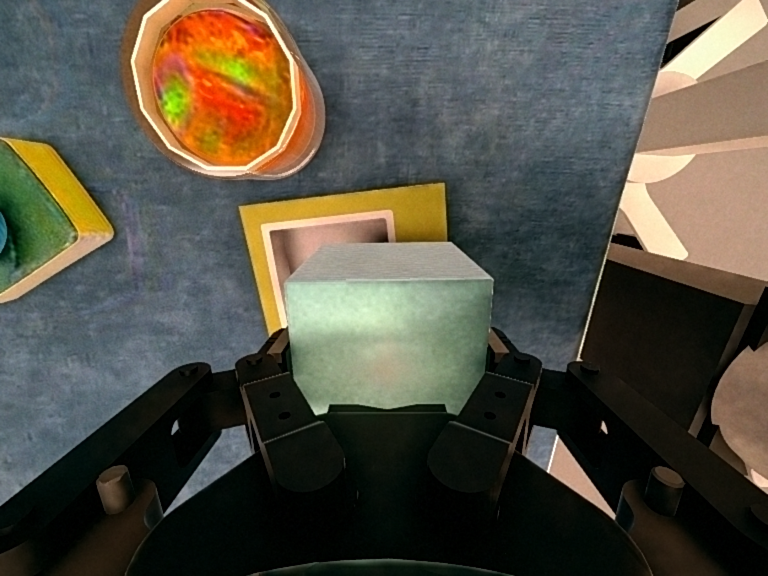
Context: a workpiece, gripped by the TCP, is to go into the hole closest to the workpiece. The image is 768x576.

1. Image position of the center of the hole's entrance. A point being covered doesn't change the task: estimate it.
(335,282)
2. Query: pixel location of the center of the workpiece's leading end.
(386,305)
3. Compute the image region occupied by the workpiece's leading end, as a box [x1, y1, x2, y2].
[320, 241, 452, 361]
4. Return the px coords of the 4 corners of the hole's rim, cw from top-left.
(267,230), (386,217), (398,329), (290,339)
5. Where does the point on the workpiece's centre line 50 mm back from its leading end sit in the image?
(386,345)
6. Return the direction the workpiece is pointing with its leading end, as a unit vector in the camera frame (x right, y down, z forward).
[0.01, -0.29, 0.96]
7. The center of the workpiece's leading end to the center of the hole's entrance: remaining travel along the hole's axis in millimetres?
25.6 mm
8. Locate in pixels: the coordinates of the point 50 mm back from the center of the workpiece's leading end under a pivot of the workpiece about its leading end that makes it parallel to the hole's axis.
(387,346)
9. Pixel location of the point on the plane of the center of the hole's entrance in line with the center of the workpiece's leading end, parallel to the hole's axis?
(386,291)
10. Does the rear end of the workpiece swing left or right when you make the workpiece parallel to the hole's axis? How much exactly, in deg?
0°
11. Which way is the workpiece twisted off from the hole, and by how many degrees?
Clockwise, 5°
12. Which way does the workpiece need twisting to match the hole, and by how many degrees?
Counterclockwise, 5°
